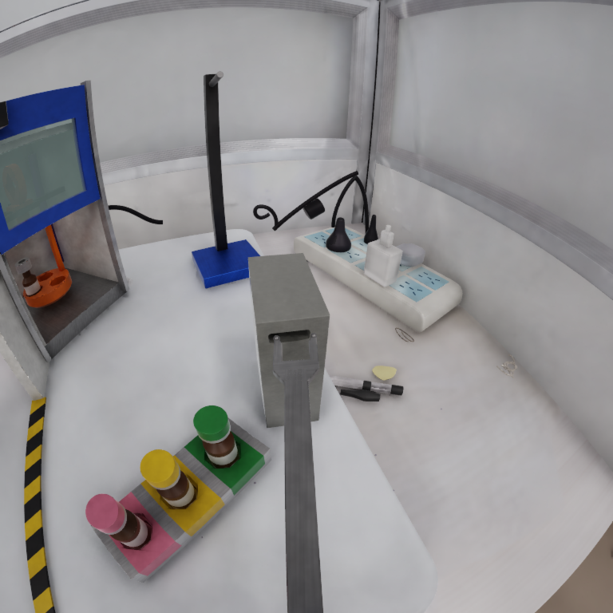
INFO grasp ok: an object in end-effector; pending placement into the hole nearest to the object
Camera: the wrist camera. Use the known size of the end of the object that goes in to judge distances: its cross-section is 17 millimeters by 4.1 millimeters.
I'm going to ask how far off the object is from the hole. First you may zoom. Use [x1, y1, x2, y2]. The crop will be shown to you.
[150, 240, 410, 500]
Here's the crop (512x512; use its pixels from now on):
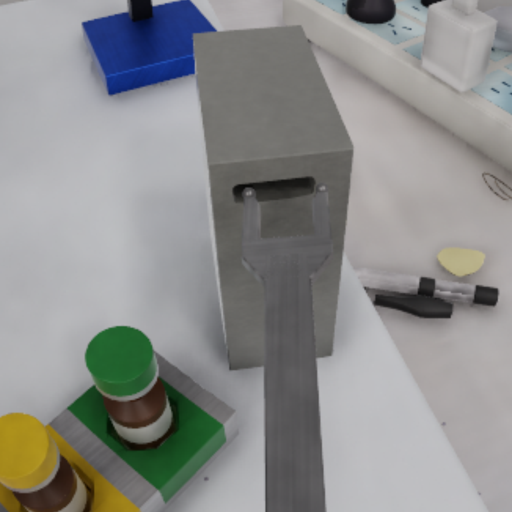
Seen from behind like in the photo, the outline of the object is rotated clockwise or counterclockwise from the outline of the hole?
counterclockwise
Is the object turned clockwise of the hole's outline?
No.
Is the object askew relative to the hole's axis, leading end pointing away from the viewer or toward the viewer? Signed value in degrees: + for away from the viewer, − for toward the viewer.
1.6
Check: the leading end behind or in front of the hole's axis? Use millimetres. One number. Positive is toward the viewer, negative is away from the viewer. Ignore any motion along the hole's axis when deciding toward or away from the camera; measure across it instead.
10.4
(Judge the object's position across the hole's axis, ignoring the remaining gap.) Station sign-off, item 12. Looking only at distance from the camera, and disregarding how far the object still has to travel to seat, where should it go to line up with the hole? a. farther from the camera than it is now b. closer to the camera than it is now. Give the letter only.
a
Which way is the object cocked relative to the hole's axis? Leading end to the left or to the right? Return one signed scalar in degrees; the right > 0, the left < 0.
9.2
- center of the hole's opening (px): (274, 190)
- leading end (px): (285, 188)
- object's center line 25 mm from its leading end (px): (288, 286)
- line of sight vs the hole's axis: 42.9 degrees
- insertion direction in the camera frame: [-0.20, -0.59, 0.78]
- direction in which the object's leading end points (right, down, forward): [-0.04, -0.60, 0.80]
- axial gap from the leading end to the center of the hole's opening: 11.4 mm
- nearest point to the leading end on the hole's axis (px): (283, 226)
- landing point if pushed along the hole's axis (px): (276, 152)
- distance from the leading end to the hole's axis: 10.7 mm
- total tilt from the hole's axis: 9.3 degrees
